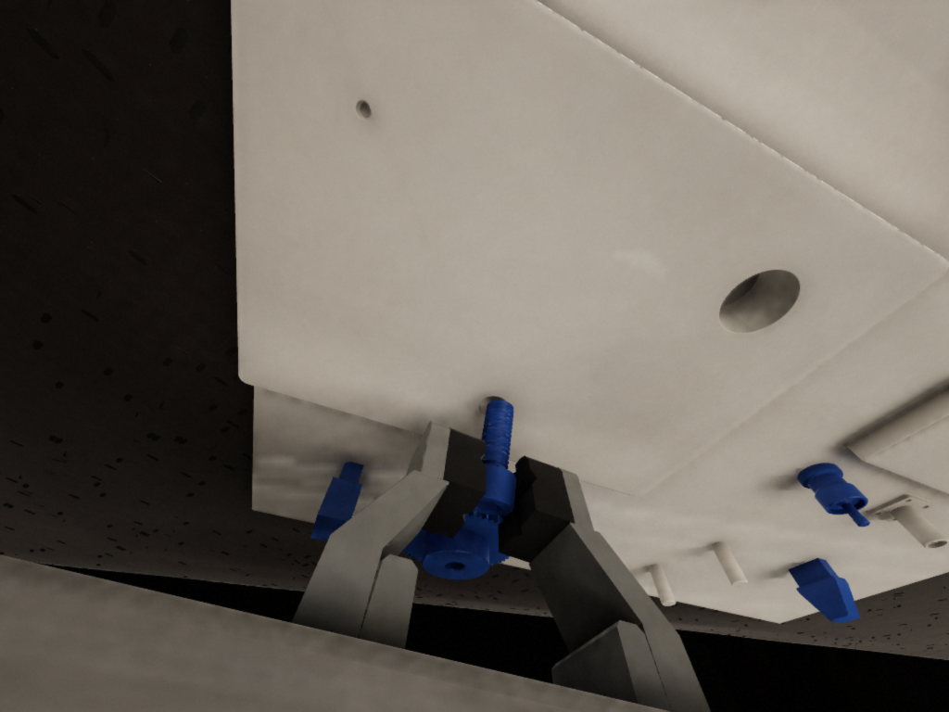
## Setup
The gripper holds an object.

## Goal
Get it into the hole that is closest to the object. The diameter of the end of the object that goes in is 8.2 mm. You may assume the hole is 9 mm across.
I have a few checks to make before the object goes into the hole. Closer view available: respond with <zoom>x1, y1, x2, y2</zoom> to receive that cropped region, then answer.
<zoom>380, 350, 570, 540</zoom>
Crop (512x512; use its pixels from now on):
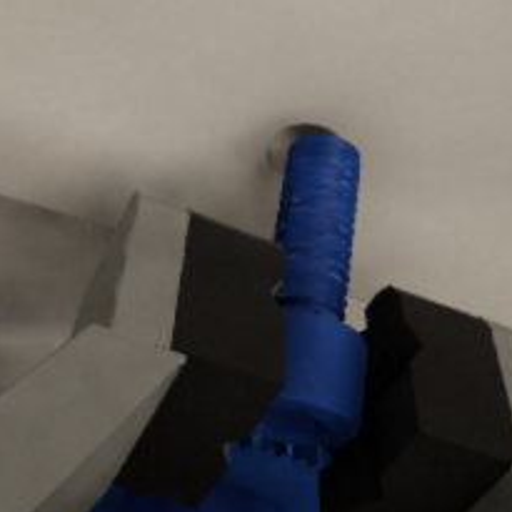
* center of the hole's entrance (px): [305, 153]
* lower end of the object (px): [324, 155]
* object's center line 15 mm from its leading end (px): [307, 283]
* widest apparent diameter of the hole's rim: 78 px
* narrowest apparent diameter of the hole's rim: 55 px
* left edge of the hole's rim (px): [266, 154]
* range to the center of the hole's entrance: 10.4 cm
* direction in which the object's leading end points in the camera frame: [0.17, -0.74, 0.65]
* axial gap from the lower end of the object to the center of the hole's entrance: 3.7 mm
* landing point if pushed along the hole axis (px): [323, 132]
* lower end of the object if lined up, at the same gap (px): [305, 177]
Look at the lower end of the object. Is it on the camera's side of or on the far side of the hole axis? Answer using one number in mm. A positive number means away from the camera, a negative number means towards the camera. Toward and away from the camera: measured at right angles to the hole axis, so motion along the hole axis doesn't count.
-3.3
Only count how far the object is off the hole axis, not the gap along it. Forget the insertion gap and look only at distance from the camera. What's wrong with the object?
Too close to the camera.
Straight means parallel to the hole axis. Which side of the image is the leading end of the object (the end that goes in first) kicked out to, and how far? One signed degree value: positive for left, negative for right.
-9°
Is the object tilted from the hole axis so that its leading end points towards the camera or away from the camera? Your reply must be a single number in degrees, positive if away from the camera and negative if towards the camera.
-11
